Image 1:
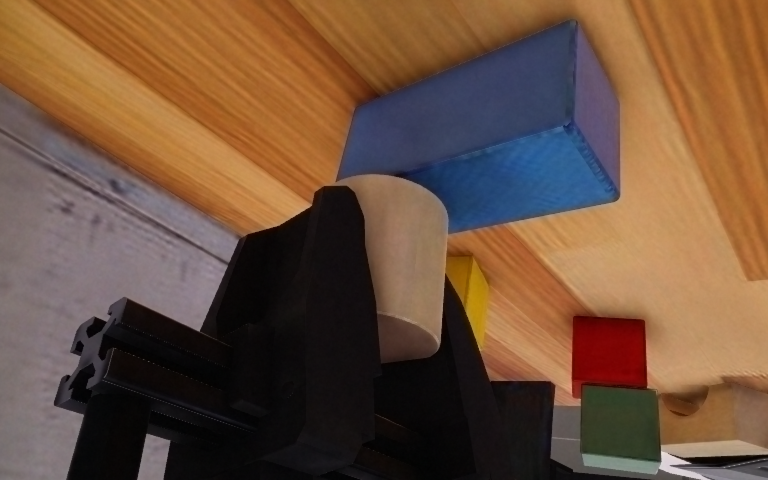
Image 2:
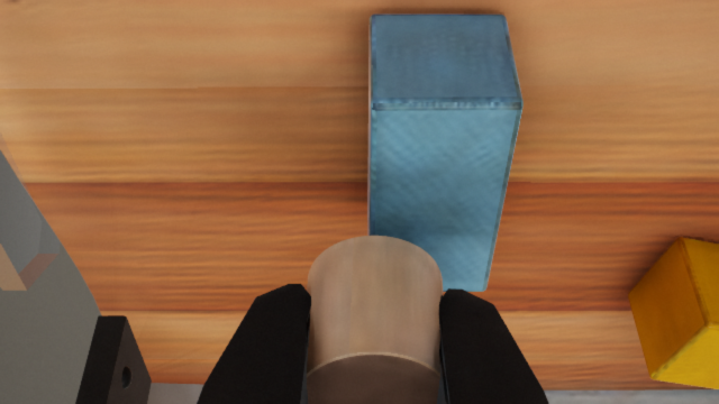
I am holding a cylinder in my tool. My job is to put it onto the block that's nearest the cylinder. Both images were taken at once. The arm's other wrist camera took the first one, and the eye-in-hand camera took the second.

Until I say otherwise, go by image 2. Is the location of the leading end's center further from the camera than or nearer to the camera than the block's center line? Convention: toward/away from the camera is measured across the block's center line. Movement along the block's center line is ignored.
further

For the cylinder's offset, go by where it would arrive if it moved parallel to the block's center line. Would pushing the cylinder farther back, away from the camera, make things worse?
Yes

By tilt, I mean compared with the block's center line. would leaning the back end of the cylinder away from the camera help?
yes

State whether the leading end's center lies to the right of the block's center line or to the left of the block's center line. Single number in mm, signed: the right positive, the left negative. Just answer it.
-13.8

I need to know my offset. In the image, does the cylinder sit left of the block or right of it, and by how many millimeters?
Left of it, 13.8 mm

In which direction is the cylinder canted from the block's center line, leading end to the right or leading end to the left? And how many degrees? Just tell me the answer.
right, 1 degree
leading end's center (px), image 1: (382, 214)
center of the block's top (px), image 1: (465, 198)
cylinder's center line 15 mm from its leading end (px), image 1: (374, 273)
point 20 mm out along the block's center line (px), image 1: (455, 277)
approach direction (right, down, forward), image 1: [0.18, -0.87, 0.46]
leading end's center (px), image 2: (374, 280)
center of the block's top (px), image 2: (436, 212)
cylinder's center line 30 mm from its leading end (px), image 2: (373, 399)
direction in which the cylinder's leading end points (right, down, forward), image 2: [0.02, -0.68, 0.74]
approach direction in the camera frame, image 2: [0.00, -0.75, 0.67]
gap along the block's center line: 9.0 mm
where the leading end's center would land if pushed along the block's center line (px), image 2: (374, 248)
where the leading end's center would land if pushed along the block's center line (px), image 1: (389, 180)

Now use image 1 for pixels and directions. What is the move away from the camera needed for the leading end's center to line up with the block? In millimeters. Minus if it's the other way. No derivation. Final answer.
2.3

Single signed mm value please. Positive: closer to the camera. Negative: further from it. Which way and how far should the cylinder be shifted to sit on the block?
-2.3
